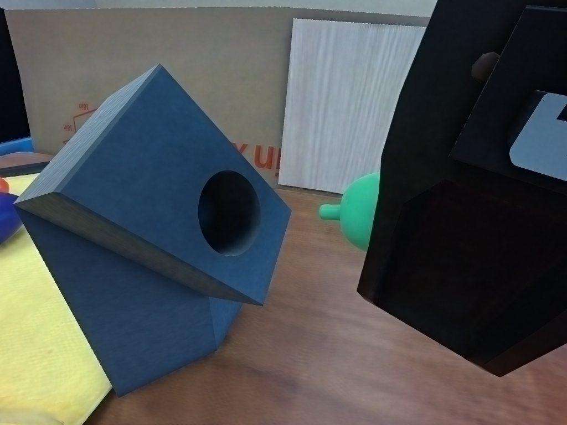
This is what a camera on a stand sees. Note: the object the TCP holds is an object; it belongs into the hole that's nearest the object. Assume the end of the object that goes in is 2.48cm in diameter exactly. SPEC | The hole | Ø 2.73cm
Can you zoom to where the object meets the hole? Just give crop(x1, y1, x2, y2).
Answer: crop(130, 70, 410, 350)
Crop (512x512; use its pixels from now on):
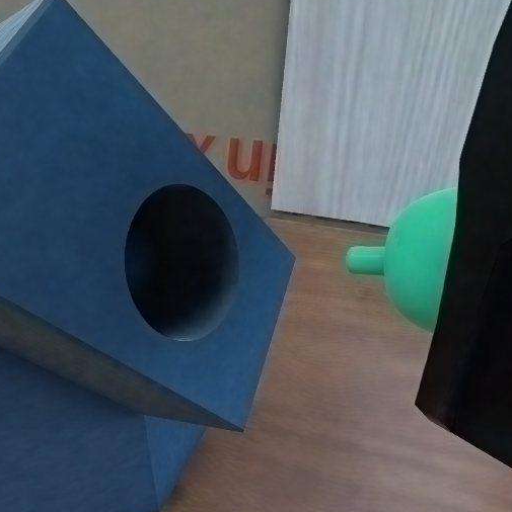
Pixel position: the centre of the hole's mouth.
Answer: (189, 262)
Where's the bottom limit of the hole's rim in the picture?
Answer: (194, 339)
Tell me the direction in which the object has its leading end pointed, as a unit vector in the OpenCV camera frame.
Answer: [-0.88, -0.03, 0.47]
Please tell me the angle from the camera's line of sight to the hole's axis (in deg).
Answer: 45°
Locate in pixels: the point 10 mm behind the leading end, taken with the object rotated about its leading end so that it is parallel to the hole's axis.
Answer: (411, 256)
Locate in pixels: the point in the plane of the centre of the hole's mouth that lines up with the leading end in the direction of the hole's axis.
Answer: (217, 268)
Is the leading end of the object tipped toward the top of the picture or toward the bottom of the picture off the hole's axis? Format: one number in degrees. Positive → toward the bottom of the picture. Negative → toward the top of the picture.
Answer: -5
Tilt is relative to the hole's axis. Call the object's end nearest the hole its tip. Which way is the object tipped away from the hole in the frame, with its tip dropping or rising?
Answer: rising
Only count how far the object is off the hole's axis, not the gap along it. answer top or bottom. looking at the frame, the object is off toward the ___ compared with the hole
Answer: bottom
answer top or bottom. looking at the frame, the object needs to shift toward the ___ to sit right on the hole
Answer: top
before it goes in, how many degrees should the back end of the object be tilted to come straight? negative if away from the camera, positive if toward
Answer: +6°
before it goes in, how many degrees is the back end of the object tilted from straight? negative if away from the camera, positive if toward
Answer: -6°
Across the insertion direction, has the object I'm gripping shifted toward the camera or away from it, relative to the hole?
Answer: It has shifted away from the camera.
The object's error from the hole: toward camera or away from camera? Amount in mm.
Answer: Away from camera, 7.3 mm.
